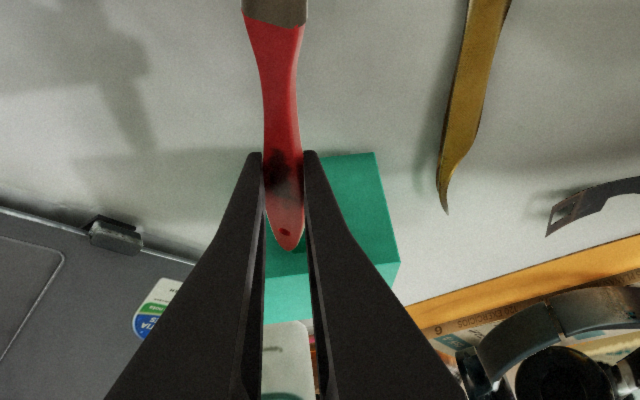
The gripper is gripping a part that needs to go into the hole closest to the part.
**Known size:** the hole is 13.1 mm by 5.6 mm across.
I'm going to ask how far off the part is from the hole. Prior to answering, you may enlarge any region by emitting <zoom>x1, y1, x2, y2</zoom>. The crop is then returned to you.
<zoom>250, 180, 390, 320</zoom>
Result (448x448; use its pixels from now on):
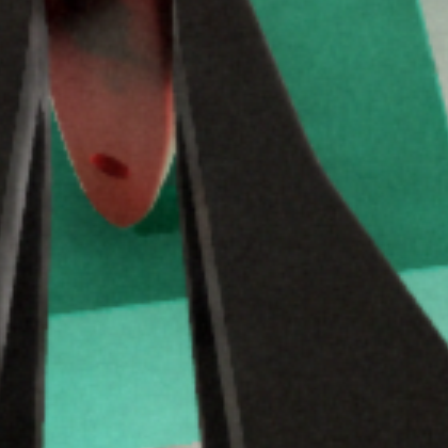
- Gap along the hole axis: 2.1 mm
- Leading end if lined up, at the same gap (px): x=189, y=198
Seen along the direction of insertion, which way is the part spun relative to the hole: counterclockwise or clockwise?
It's spun clockwise.
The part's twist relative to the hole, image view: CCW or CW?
CW
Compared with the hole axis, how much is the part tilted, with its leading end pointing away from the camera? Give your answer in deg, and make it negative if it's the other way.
-0.3
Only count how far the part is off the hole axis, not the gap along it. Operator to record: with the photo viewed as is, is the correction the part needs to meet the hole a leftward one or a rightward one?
Rightward
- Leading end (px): x=124, y=209
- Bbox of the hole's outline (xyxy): [126, 176, 253, 237]
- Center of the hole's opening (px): x=189, y=206
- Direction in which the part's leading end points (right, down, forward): [-0.02, 0.51, 0.86]
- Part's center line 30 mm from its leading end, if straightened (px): x=111, y=66
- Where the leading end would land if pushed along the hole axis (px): x=125, y=217
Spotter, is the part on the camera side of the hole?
Yes
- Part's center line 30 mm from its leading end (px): x=115, y=65
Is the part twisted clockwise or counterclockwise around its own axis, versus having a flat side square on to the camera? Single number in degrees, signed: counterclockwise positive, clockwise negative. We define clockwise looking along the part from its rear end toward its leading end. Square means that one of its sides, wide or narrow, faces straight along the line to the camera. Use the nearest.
-26.4
